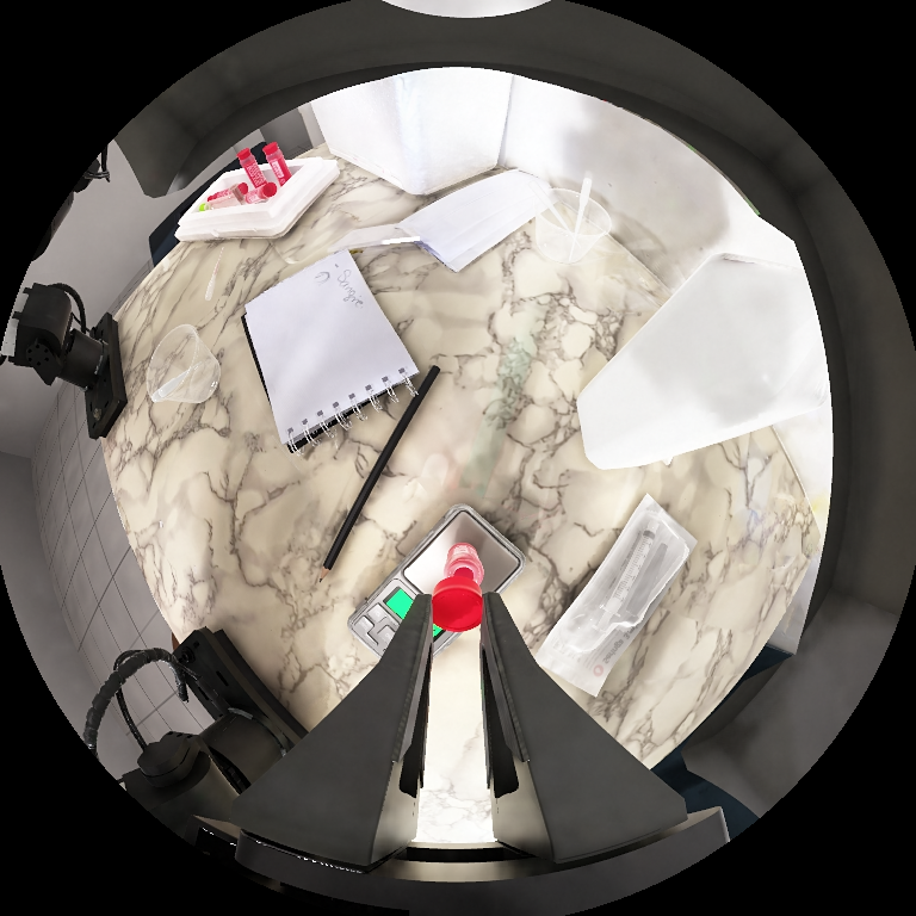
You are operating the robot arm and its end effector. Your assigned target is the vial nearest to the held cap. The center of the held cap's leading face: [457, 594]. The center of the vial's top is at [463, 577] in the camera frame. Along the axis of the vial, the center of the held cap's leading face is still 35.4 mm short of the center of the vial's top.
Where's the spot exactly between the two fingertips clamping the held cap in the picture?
[457, 604]

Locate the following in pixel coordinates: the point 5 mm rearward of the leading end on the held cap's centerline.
[457, 604]

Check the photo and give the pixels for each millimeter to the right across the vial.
2.3

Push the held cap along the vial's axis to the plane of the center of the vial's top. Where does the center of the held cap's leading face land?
[457, 574]

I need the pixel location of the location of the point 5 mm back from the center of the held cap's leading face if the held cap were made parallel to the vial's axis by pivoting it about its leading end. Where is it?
[457, 599]

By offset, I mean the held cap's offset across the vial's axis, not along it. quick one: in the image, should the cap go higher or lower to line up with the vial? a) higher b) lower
b

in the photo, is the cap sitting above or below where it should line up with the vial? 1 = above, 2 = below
1

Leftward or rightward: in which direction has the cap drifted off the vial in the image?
Leftward

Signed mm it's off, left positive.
3 mm

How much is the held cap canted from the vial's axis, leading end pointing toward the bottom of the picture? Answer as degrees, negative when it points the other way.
-22.9
